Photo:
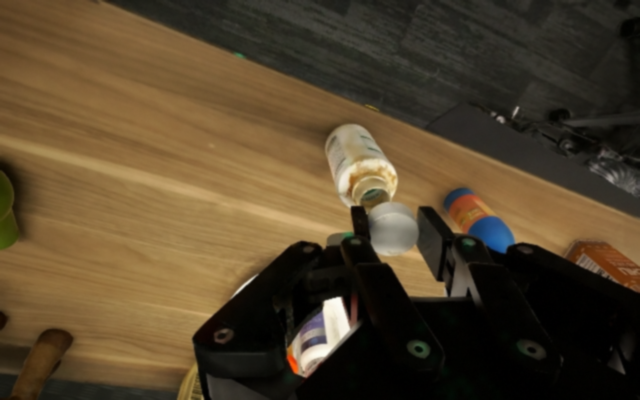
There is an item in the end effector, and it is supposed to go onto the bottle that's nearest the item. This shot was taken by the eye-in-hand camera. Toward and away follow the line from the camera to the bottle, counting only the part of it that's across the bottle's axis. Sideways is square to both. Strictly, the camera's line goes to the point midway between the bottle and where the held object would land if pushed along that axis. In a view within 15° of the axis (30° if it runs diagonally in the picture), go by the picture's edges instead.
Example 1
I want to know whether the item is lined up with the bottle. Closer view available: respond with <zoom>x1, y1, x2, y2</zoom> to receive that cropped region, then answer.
<zoom>330, 150, 450, 270</zoom>
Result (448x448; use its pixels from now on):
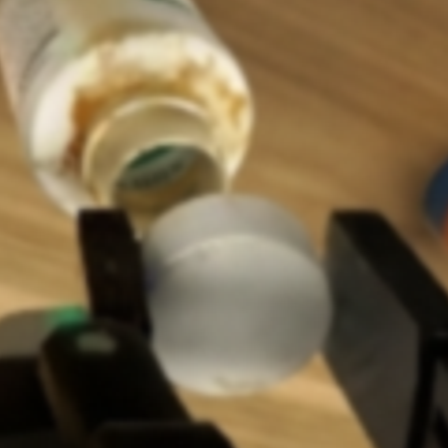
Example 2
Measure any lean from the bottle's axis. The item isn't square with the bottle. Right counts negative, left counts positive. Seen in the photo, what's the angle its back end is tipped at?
4°
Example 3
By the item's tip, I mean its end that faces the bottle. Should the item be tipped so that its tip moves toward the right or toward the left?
Its tip should move toward the left.
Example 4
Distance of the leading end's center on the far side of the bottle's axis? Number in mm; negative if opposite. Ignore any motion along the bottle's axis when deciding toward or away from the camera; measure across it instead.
-6.9
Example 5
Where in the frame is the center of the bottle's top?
(168, 193)
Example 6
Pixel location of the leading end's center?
(220, 274)
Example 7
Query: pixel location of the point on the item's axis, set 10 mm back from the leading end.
(233, 315)
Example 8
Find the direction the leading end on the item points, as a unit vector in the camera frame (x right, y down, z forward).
[0.01, -0.49, 0.87]
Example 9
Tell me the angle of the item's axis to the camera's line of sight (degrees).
35°
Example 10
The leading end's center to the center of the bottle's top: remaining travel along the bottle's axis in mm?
33.2 mm
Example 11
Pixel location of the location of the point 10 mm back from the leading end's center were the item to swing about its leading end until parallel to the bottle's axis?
(240, 317)
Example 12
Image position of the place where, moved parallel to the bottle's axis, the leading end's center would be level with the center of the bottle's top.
(164, 157)
